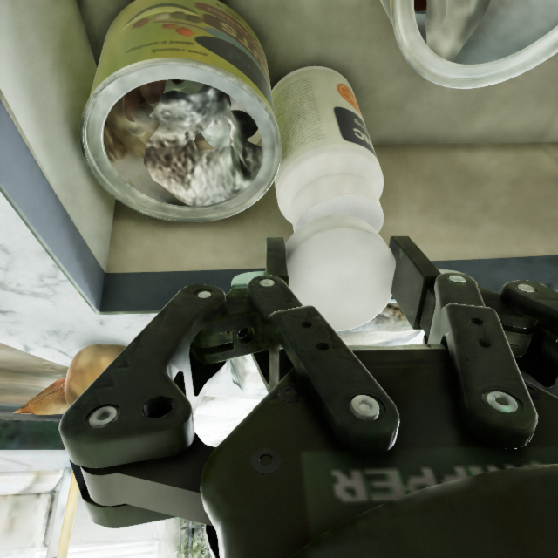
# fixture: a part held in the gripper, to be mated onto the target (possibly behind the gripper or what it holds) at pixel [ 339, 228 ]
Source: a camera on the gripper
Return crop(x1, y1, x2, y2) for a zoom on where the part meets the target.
crop(230, 160, 430, 360)
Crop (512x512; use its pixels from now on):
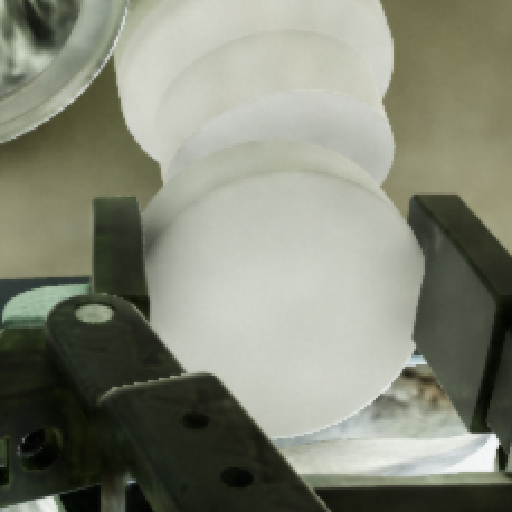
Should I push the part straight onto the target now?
Not yet. Tilt the part's tail end 4.4° left and 29.2° away from the camera, pivoting on its leading end. Move the part 6.5 mm right. Then push it straight on.
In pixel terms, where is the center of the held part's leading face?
x=263, y=272
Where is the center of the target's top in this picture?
x=279, y=174
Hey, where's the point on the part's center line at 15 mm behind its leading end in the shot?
x=279, y=313
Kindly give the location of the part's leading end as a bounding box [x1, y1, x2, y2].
[123, 138, 401, 392]
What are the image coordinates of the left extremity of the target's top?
x=166, y=203
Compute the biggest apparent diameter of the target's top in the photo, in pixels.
237 px
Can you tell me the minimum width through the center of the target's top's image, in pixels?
146 px
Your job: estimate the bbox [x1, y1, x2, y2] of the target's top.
[165, 92, 395, 244]
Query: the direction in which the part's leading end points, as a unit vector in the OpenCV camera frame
[-0.05, -0.45, 0.89]
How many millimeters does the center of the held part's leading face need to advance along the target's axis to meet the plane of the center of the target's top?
19.6 mm
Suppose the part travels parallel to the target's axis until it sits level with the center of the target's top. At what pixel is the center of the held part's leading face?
x=243, y=184
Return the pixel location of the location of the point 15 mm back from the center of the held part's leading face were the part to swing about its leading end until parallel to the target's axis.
x=280, y=348
